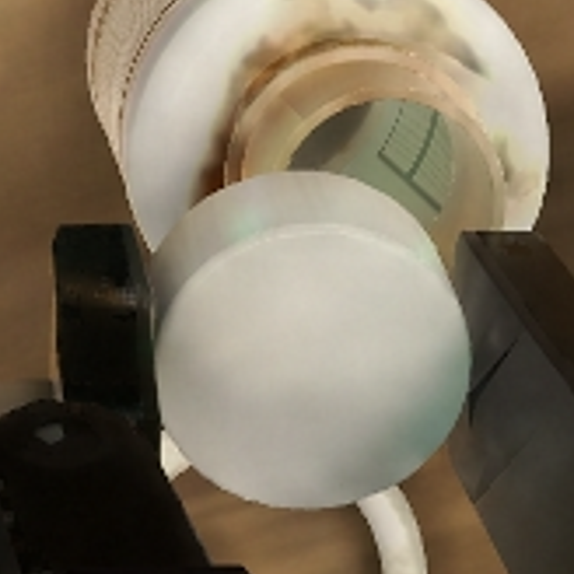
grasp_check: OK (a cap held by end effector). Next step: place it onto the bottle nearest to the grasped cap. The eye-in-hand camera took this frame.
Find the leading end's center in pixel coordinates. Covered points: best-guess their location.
(291, 311)
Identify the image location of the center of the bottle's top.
(386, 204)
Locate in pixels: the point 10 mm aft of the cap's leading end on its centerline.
(309, 365)
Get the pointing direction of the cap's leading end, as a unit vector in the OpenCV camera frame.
[0.03, -0.30, 0.95]
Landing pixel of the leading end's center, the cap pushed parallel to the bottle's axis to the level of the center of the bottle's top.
(286, 301)
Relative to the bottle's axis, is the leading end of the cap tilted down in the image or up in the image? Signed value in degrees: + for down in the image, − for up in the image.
-10
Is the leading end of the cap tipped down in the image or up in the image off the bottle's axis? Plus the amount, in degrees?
10° up
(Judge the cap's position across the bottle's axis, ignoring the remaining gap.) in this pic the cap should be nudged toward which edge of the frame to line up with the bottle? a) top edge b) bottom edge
a
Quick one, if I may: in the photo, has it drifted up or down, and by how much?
Down, 8.9 mm
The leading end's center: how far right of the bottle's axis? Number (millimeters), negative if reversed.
-8.7
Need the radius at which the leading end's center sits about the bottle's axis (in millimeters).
12.5
